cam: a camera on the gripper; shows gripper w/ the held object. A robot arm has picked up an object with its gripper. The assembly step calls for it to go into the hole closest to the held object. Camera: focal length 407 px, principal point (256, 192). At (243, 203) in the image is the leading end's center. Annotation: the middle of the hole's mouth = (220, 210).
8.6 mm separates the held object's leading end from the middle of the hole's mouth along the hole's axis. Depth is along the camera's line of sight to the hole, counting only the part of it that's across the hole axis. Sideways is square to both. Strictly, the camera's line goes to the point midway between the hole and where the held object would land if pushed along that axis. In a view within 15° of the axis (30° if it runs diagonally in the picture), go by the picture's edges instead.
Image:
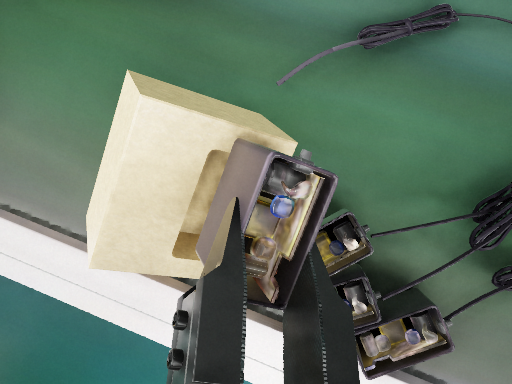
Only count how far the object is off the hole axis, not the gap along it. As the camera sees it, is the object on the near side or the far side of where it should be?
the near side

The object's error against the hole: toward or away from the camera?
Toward

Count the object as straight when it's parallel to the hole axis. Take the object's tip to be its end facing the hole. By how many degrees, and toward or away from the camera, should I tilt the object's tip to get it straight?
13 degrees, toward the camera.

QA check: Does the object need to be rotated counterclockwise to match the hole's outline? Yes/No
Yes

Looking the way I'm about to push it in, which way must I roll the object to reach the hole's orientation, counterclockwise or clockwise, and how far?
Counterclockwise, 3°.

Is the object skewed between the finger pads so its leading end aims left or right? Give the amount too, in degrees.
0°
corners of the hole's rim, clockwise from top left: (210, 147), (271, 163), (228, 264), (170, 257)
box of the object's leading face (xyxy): [192, 135, 291, 265]
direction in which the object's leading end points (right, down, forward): [-0.33, -0.23, 0.92]
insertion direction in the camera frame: [-0.36, -0.44, 0.82]
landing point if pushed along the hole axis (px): (236, 194)
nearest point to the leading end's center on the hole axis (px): (226, 220)
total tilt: 13°
